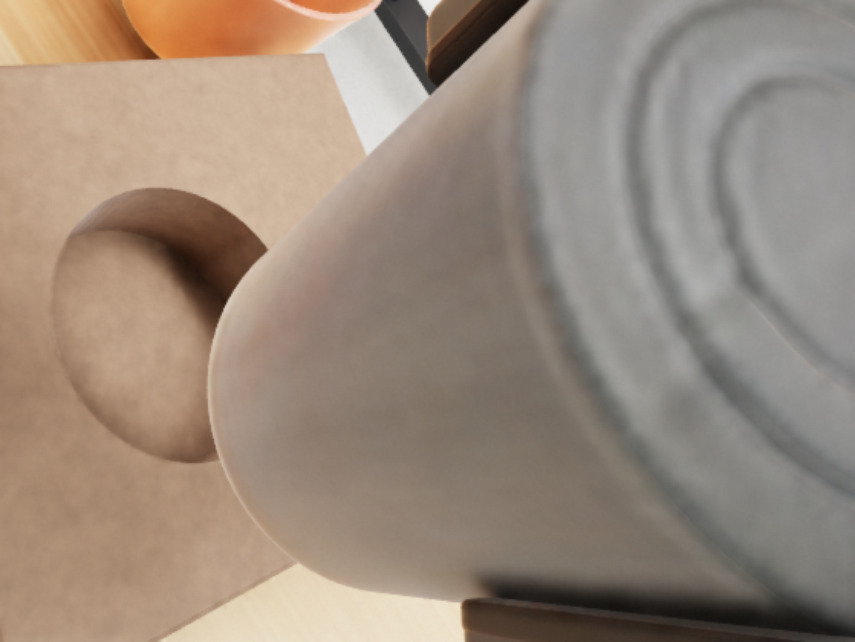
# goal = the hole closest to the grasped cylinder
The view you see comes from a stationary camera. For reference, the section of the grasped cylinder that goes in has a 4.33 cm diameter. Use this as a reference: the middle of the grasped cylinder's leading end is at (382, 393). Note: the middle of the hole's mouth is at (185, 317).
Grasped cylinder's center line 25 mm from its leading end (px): (499, 352)
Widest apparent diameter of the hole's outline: 286 px
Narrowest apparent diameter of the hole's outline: 238 px
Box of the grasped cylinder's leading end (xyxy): [206, 222, 539, 593]
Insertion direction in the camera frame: [-0.56, 0.39, 0.73]
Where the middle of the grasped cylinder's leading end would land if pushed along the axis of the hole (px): (215, 452)
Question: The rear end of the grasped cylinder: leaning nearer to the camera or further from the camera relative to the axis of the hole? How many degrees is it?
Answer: Nearer, 17 degrees
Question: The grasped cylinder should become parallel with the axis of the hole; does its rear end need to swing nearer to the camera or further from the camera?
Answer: Further
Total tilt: 17 degrees
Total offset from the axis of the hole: 21.1 mm
